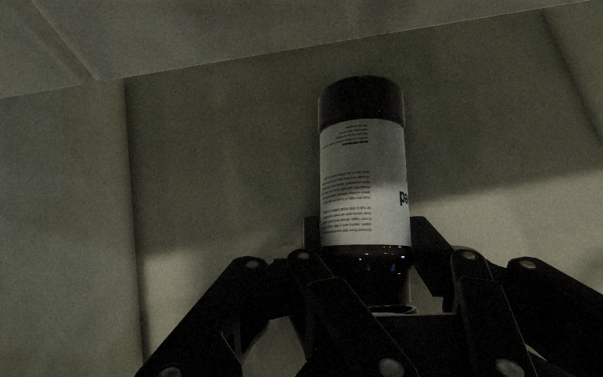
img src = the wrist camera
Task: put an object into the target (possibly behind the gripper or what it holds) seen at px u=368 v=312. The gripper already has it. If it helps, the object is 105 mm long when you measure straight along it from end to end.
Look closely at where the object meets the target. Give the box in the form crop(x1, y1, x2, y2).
crop(180, 20, 510, 350)
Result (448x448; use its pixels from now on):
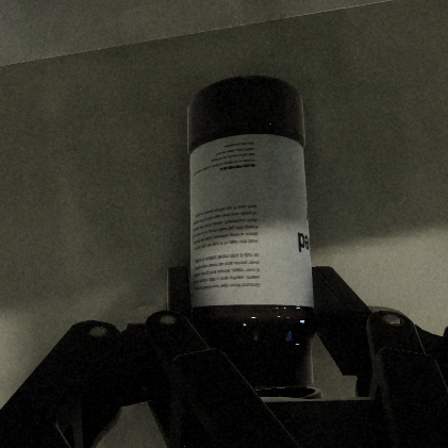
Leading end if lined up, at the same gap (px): (252,380)
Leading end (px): (253,380)
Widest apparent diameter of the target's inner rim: 118 px
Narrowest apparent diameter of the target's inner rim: 15 px
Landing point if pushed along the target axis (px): (256,397)
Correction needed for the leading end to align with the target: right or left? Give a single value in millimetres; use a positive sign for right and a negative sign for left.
-0.4
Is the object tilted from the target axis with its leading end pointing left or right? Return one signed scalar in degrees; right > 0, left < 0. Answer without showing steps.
-8
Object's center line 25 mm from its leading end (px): (251,307)
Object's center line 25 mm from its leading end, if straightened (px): (240,307)
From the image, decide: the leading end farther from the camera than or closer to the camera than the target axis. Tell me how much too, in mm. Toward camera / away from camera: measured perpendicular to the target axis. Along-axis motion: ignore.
Can't tell exactly from this view: probably between 6.0 mm closer and 7.0 mm farther. I'd look again from closer, or from another side.
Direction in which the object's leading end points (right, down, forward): [-0.01, 0.97, -0.23]
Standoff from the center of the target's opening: 5.7 mm
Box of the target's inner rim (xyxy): [198, 387, 315, 408]
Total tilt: 8°
